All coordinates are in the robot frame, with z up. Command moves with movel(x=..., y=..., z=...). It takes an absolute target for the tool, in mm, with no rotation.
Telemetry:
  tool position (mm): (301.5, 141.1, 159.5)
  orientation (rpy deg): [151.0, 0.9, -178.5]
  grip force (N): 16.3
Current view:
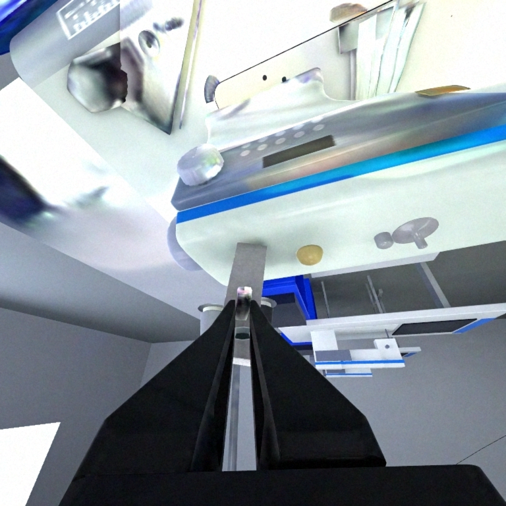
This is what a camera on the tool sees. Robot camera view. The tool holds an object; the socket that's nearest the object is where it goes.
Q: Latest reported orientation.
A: [151.0, 0.9, -178.5]
